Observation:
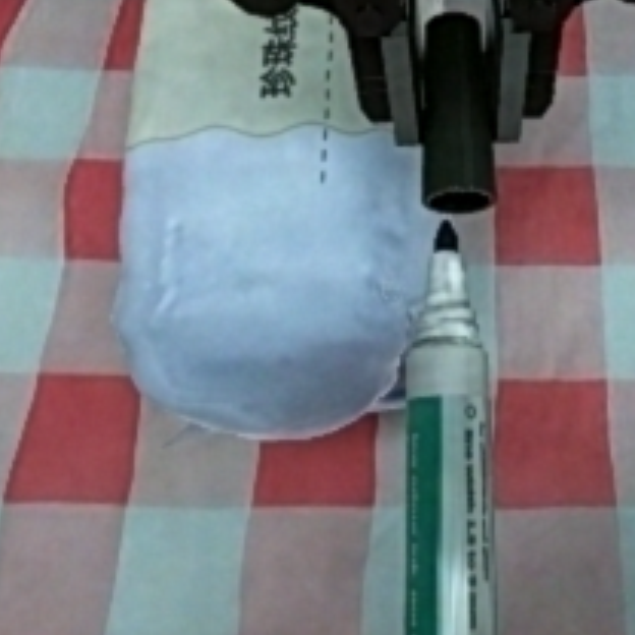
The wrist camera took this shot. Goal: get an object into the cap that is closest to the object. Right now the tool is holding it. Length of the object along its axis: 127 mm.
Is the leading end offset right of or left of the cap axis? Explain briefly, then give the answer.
Leading end at (446, 220), cap at (460, 202)
Gap along the axis ≈ 3.9 mm
Pushed straight in, it lands at (445, 202)
Its miss has a component of 14.7 px left
Scale that way ≈ 4.75 px/mm
Offset = 14.7 / 4.75 = 3.1 mm
=> Left
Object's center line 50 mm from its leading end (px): (449, 486)
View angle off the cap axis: 70°
